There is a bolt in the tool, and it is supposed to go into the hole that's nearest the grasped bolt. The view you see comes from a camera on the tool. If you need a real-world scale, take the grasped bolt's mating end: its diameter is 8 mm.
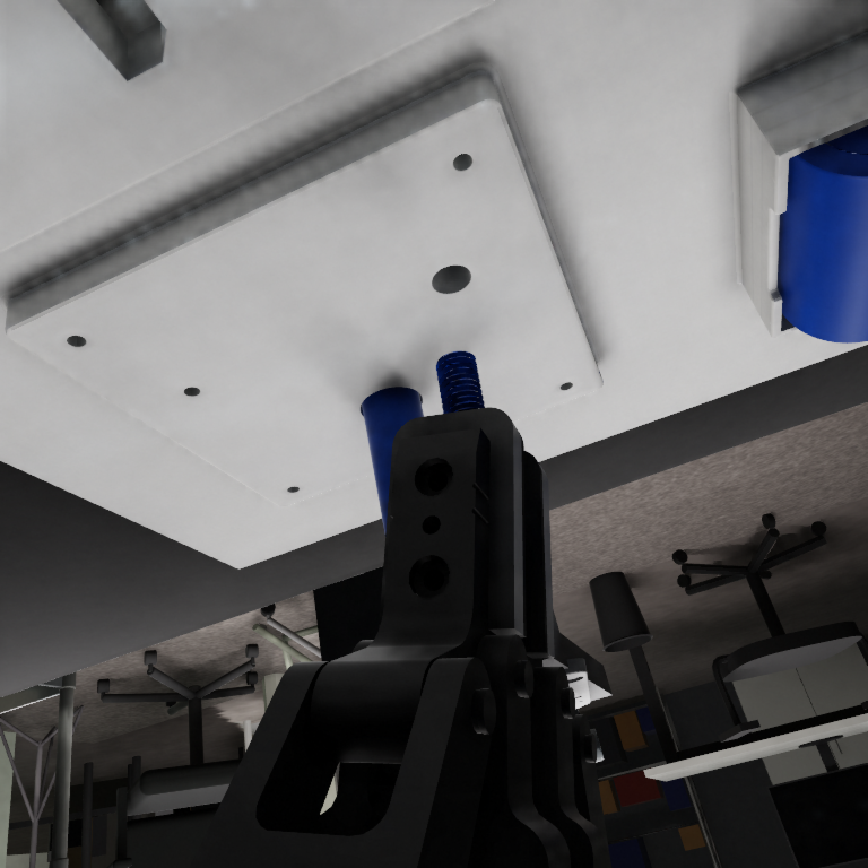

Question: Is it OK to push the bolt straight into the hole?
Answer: No. Swing the bolt's tail end 4° to the right, pivoting on its leading end. Move the bolt 3.8 mm to the right and 7.1 mm further from the camera. Then slide it straight in.
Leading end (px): x=455, y=361
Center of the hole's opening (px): x=451, y=280
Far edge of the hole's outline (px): x=454, y=292
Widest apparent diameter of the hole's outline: 39 px
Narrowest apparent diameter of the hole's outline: 26 px
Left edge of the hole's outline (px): x=432, y=285
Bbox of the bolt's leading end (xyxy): [435, 349, 475, 372]
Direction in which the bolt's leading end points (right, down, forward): [-0.13, -0.87, 0.48]
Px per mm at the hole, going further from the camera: 3.0
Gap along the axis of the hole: 26.6 mm
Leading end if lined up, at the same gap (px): x=478, y=375
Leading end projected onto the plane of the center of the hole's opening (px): x=429, y=263
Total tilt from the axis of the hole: 4°
